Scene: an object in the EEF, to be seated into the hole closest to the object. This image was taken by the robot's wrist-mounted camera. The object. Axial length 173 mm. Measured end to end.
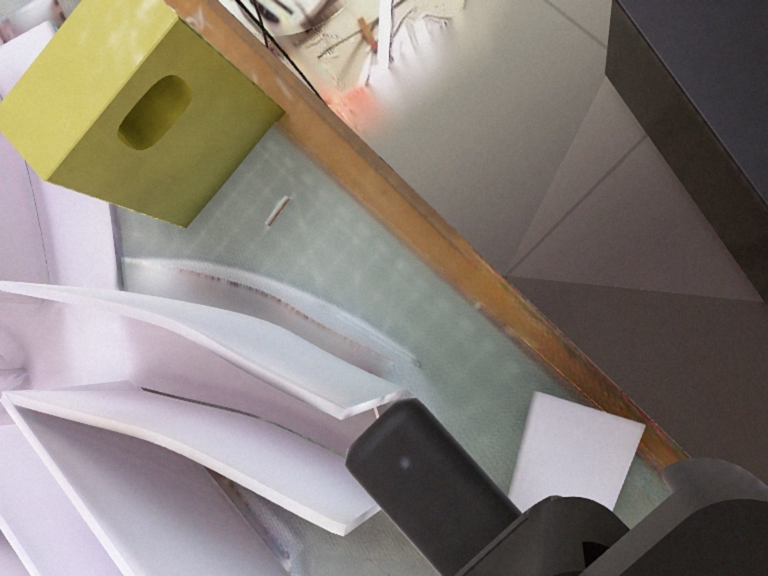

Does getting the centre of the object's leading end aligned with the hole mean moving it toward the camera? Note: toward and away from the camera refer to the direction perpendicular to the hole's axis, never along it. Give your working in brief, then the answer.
Leading end at [374, 423], hole at [156, 113]
Gap along the axis ≈ 114.5 mm
Pushed straight in, it lands at [109, 139]
Its miss has a component of 11.6 px toward the camera
Scale that way ≈ 2.4 px/mm
Offset = 11.6 / 2.4 = 4.8 mm
Answer: no
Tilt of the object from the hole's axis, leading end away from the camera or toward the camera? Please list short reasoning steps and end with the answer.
If it were straight, the object would be seen about 83° from end-on
It's seen about 86° from end-on
Its tail end leans 86 - 83 = 3° away from the camera, so its leading end points toward the camera
Answer: toward
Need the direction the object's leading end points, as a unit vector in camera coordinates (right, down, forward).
[-0.68, -0.70, 0.22]
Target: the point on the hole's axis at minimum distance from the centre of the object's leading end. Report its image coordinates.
[419, 382]
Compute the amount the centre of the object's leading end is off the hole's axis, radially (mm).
16.1
